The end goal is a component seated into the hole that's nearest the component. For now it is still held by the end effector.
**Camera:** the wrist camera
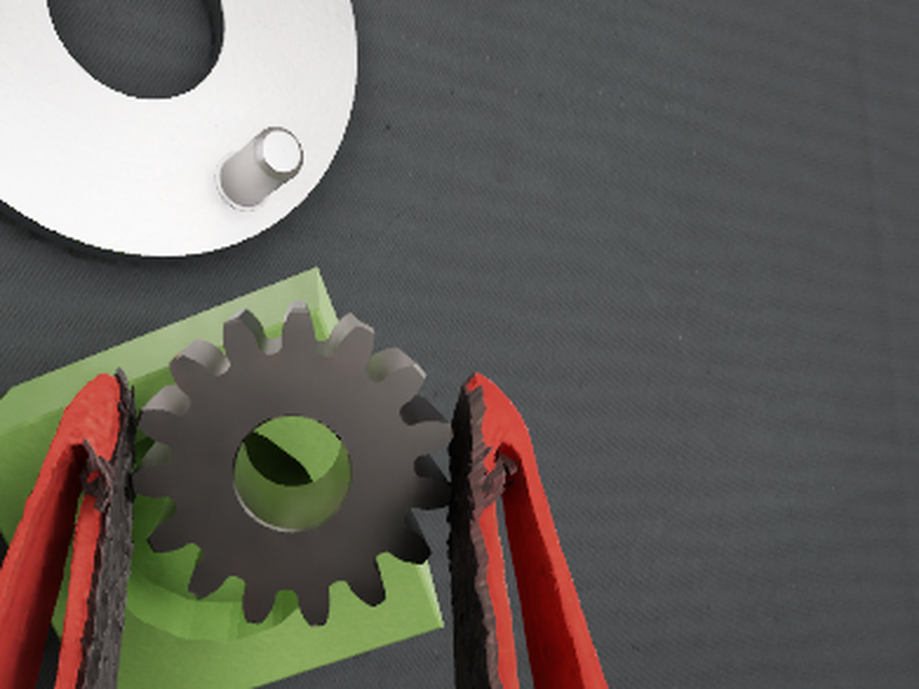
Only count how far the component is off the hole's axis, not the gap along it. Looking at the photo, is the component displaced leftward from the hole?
No
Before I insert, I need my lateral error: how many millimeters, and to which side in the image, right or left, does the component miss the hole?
11.8 mm, right
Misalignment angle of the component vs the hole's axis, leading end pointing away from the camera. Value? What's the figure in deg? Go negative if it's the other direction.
10.1
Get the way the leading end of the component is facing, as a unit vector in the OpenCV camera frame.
[0.02, -0.19, 0.98]
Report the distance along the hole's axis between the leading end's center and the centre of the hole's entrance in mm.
28.5 mm
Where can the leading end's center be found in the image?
(292, 438)
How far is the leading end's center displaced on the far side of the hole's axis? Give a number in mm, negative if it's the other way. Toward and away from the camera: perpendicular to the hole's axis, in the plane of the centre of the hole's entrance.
-33.2
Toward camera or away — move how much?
33.2 mm away from the camera.
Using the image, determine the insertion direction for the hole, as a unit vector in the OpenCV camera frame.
[0.03, -0.36, 0.93]
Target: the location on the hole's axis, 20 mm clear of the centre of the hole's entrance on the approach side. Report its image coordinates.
(198, 587)
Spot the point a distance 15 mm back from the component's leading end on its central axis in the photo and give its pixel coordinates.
(292, 457)
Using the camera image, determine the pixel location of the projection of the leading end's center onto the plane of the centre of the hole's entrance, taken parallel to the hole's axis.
(294, 384)
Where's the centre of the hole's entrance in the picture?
(209, 536)
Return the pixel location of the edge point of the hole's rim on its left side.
(88, 519)
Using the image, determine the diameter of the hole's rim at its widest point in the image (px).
241 px
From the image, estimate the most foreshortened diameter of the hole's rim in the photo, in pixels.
216 px
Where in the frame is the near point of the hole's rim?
(224, 423)
